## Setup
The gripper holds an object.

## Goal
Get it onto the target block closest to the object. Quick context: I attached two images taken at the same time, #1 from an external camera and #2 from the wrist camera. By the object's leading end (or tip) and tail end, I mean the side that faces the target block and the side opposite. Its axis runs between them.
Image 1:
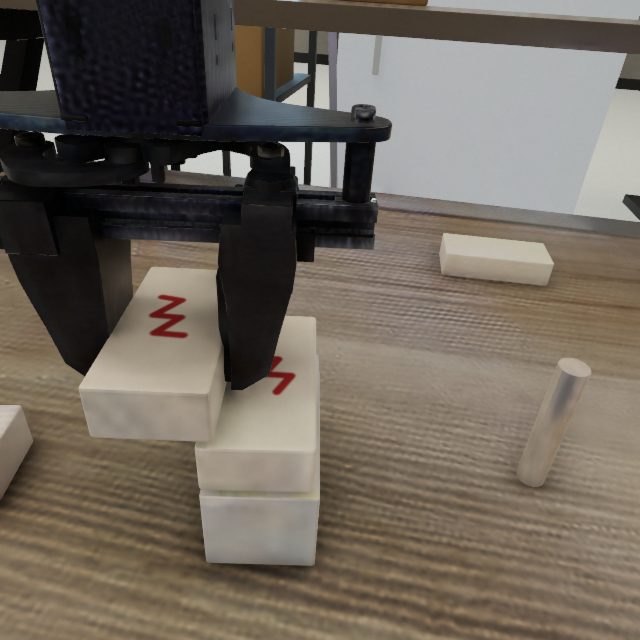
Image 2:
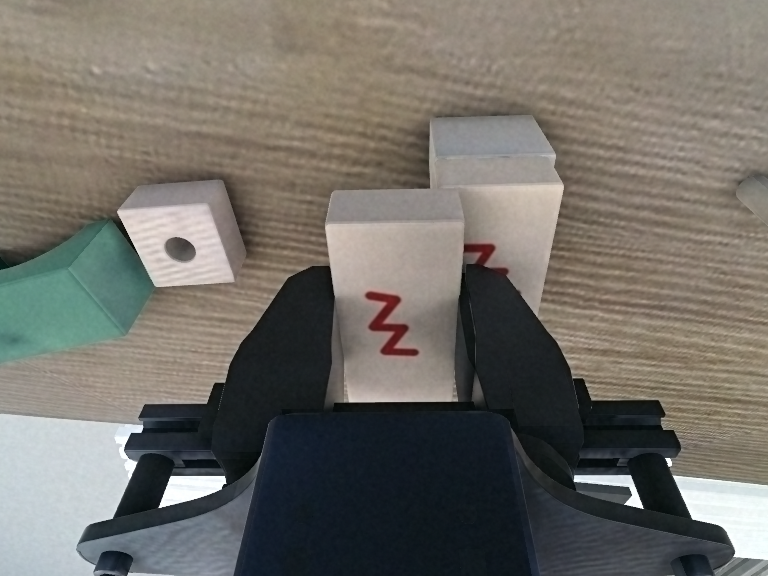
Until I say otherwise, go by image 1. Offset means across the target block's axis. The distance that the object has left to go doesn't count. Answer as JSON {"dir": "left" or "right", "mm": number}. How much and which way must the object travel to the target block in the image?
{"dir": "right", "mm": 23.9}
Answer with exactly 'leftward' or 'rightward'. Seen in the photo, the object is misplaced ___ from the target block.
leftward
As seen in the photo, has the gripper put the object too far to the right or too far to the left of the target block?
It has put it too far to the left.
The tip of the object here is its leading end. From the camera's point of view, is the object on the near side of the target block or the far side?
The far side.
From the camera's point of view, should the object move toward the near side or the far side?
Toward the near side.
